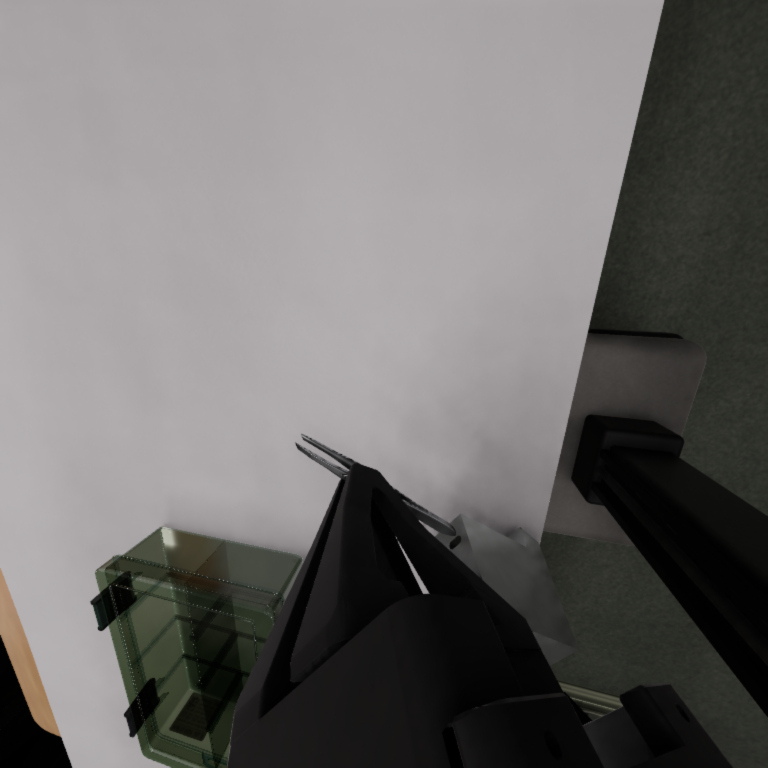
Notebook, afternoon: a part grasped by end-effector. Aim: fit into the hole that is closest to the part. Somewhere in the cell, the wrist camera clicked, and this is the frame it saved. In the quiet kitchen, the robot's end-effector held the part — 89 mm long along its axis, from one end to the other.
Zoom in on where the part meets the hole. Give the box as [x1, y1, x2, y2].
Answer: [370, 480, 470, 580]
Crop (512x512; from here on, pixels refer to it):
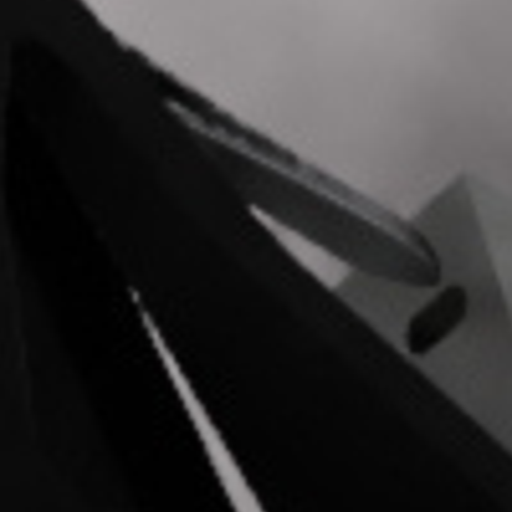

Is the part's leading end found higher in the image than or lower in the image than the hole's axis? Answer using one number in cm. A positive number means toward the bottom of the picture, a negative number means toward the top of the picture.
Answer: -0.34

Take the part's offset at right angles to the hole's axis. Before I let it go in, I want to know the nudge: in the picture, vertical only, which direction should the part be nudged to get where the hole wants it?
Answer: Down

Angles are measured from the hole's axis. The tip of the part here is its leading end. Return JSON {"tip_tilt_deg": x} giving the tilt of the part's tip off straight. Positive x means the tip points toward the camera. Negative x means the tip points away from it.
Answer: {"tip_tilt_deg": 6}

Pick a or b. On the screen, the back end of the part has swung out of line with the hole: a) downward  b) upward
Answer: b

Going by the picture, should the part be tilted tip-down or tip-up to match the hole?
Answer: tip-up

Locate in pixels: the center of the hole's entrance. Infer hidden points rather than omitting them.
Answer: (436, 320)

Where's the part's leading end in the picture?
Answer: (436, 277)

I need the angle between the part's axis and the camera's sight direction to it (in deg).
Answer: 57°

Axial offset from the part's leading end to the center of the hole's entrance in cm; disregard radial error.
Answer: 0.10 cm

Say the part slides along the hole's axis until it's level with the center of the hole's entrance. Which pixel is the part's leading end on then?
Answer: (443, 281)
